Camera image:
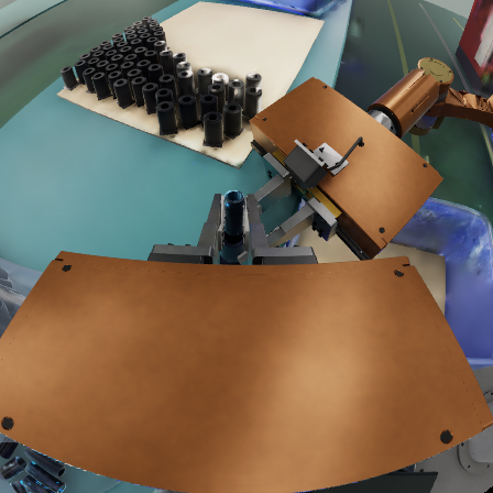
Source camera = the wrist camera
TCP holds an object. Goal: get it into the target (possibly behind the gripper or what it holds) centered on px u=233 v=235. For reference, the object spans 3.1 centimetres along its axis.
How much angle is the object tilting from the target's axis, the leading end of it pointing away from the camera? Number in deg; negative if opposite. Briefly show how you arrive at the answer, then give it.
Leading end at (234, 229)
30 mm back along its center line: (234, 197)
If it were straight, that would be at (234, 206)
The difference has a component of 10.0 px farther from the camera
At about 1.35 px/mm, that's 10.0 / 1.35 = 7.4 mm
Its back end leans asin(7.4 / 30) = 14° that way, so its leading end points closer to the camera
Answer: -14
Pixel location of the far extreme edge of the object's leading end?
(234, 223)
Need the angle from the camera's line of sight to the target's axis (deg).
27 degrees
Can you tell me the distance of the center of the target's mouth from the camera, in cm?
21.0 cm
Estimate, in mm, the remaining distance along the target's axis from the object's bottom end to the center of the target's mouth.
8.8 mm
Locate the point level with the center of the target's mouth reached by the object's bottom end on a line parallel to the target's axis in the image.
(233, 235)
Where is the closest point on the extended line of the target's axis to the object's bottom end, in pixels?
(233, 229)
